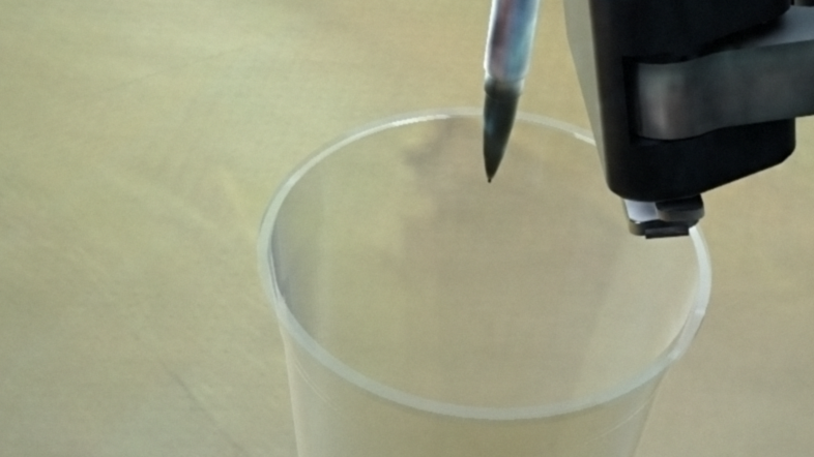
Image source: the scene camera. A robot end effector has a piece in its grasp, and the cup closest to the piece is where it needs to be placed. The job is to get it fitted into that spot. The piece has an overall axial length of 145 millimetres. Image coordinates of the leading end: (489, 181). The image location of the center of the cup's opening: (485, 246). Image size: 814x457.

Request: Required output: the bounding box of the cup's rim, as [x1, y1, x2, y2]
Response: [273, 114, 696, 408]
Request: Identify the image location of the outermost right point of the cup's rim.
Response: (698, 269)
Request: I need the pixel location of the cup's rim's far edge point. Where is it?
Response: (498, 114)
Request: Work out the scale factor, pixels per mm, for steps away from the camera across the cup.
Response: 3.4
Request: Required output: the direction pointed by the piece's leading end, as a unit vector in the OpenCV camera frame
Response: [-0.09, 0.74, 0.67]
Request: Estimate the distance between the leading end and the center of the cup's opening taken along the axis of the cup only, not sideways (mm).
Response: 4 mm
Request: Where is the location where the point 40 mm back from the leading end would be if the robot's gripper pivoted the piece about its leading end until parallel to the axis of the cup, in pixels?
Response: (506, 23)
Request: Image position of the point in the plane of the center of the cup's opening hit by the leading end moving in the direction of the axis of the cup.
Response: (487, 196)
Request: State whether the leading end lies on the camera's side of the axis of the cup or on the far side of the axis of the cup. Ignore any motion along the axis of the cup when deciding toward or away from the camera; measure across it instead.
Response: Far side
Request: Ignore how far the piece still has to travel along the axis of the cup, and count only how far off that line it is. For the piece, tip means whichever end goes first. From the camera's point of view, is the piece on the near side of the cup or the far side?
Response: The far side.
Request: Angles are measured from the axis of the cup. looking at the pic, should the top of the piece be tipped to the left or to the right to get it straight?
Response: left
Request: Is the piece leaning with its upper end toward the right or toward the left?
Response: Its upper end is leaning toward the right.
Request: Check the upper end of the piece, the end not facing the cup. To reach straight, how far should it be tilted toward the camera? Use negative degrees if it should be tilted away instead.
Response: -2°
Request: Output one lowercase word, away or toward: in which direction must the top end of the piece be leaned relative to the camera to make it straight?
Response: away
